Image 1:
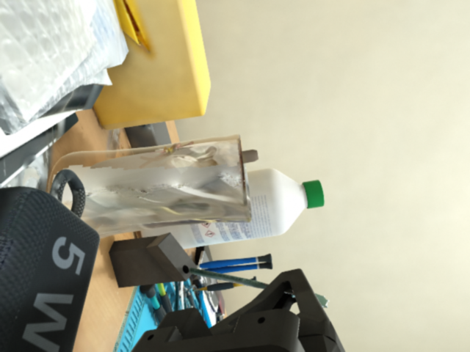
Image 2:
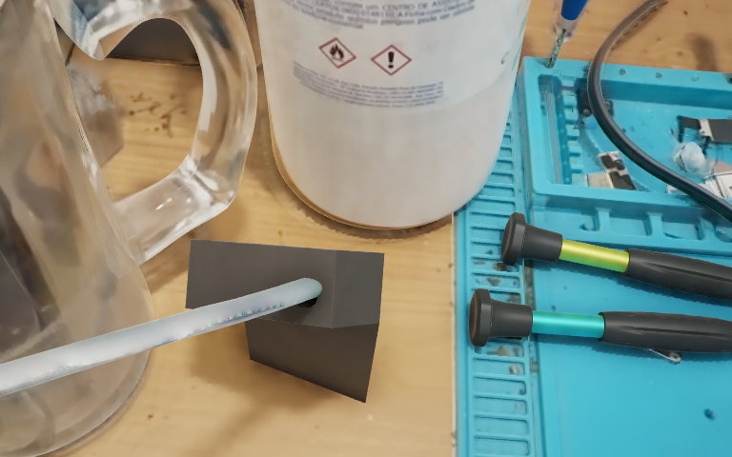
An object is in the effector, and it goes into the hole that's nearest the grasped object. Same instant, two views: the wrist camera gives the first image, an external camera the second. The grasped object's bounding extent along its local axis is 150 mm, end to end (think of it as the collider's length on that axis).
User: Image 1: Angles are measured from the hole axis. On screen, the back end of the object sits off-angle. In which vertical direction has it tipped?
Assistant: Down
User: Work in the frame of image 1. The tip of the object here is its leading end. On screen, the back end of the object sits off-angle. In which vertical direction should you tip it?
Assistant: Up
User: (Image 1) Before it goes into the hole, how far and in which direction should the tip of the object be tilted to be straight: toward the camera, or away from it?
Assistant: 3° toward the camera
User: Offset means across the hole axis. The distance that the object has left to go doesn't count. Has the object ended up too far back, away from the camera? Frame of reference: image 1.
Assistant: Yes
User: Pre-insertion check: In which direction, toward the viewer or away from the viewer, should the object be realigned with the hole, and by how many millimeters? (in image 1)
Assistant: Toward the viewer, 4.3 mm
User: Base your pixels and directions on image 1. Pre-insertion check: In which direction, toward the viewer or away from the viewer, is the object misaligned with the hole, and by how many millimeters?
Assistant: Away from the viewer, 4.3 mm
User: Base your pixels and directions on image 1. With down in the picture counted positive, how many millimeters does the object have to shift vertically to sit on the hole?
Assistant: -1.4 mm
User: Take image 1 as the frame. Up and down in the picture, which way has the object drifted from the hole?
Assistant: Down
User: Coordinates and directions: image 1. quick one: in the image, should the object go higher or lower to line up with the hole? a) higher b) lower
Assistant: a
